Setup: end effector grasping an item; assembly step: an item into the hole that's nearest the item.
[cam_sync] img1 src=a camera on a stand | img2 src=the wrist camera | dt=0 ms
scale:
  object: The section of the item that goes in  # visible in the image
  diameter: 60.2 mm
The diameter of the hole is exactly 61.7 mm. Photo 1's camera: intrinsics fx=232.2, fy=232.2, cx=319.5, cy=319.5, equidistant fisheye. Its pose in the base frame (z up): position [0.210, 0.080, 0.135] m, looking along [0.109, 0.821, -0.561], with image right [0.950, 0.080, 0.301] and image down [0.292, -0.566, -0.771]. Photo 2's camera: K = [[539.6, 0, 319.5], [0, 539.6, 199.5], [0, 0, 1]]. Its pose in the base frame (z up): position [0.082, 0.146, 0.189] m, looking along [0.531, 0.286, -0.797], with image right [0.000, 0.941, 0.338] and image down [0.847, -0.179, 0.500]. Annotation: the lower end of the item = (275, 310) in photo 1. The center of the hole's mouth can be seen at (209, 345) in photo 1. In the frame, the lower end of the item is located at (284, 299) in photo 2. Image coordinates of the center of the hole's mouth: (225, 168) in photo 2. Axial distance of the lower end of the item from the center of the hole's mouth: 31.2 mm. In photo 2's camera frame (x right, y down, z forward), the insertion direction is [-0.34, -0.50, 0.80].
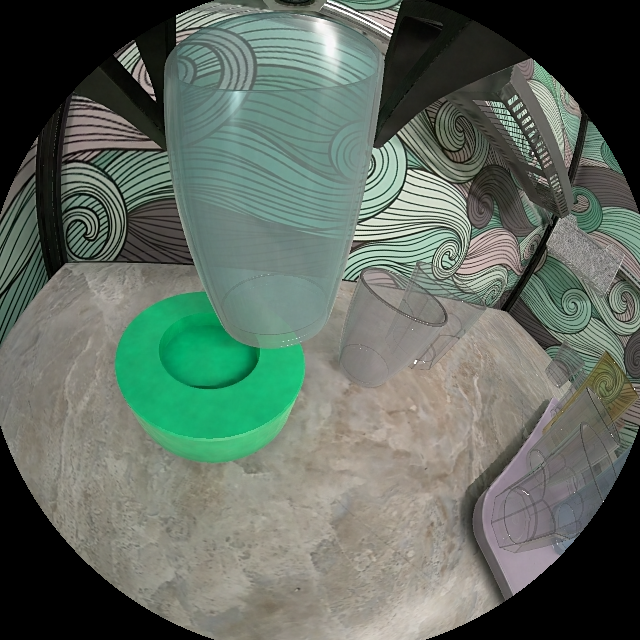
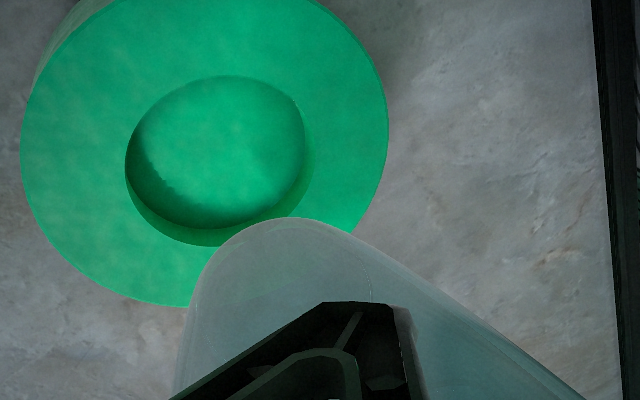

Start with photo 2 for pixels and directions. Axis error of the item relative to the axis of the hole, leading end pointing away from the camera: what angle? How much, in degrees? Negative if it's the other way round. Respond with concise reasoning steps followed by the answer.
If it were straight, the item would be seen about 44° from end-on
It's seen about 30° from end-on
Its back end leans 44 - 30 = 14° closer to the camera, so its leading end points farther from the camera
Final answer: 14
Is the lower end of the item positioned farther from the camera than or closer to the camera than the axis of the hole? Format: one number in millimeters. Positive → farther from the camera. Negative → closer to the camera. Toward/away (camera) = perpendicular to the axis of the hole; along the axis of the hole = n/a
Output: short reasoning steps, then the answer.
Photo 2: leading end at (284, 299), hole at (225, 168)
Photo 1: leading end at (275, 310), hole at (209, 345)
Let g be the gap along the axis, d the offset away from photo 2's camera, and s the offset to the right in photo 2
s ≈ 0.2 mm
In photo 2 it looks 45.1 mm out along the axis: 0.49 g + 0.87 d = 45.1
In photo 1 it looks 17.4 mm out along the axis: 0.7 g - 0.13 d + 0.7 s = 17.4
Solving: g = 31.0 mm, d = 34.4 mm
Final answer: 34.4
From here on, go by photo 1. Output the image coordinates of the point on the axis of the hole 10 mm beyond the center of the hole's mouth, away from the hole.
(209, 332)
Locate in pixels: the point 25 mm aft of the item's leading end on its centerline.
(272, 266)
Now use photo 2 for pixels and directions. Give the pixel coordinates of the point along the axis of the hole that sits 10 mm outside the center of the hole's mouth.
(232, 182)
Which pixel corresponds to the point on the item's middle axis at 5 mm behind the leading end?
(287, 307)
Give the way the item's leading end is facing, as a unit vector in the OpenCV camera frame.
[-0.26, -0.29, 0.92]
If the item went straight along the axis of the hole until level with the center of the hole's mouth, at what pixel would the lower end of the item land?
(259, 244)
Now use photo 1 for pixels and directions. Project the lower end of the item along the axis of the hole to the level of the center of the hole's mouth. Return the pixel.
(265, 351)
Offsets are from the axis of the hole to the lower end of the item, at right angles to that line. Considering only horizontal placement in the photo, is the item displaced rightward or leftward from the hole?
It's displaced rightward.
